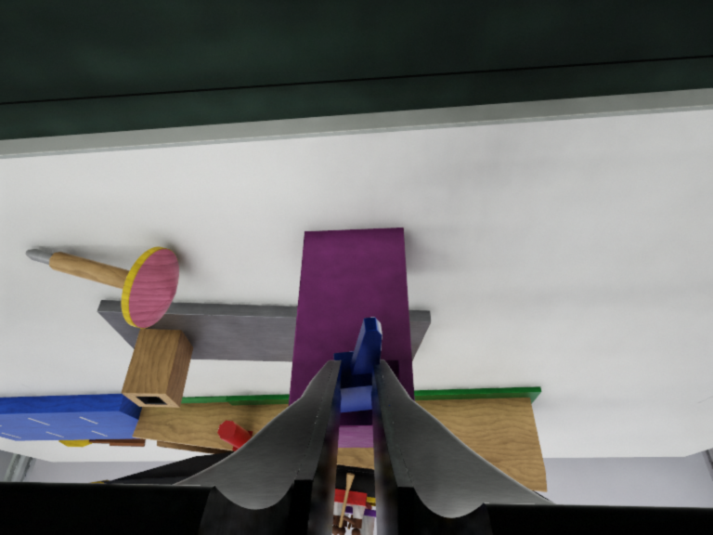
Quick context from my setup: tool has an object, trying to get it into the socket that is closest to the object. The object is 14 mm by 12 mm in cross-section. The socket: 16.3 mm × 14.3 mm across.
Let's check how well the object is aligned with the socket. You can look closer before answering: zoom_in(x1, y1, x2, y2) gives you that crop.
zoom_in(270, 320, 440, 490)
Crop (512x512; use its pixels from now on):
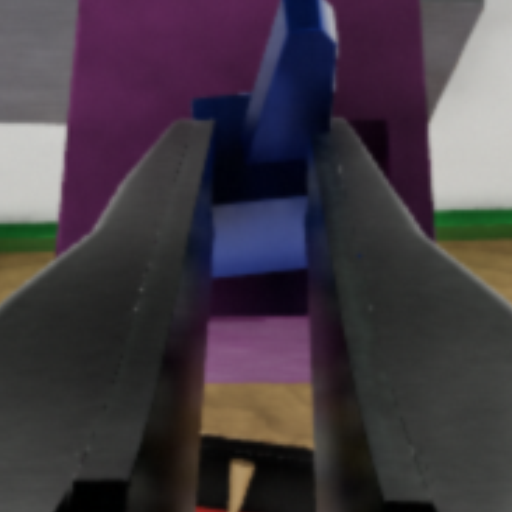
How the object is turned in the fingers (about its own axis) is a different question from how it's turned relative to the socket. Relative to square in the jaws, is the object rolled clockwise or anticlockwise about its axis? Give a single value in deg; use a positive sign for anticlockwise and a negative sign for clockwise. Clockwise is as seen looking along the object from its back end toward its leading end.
+7
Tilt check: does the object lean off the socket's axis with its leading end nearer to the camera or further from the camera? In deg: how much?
0°
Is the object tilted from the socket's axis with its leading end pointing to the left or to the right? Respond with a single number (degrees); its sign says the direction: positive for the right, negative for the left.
-4
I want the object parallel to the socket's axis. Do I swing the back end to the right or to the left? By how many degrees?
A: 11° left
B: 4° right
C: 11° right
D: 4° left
D
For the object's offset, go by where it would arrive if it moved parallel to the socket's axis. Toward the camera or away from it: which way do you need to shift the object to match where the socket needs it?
Away
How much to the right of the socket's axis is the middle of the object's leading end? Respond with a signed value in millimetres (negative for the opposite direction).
-8.4
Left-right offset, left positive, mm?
8.4 mm
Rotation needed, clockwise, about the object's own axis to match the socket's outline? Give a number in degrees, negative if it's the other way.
+6
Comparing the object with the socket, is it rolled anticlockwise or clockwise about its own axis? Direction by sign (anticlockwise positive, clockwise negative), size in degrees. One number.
+6
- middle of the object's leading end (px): (264, 223)
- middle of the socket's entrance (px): (324, 175)
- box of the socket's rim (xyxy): [259, 119, 393, 234]
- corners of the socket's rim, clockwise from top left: (260, 121), (388, 119), (393, 232), (259, 234)
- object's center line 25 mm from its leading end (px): (261, 151)
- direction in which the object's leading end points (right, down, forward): [0.02, 0.55, 0.83]
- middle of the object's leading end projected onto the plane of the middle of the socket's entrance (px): (264, 224)
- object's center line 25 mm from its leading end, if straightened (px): (246, 154)
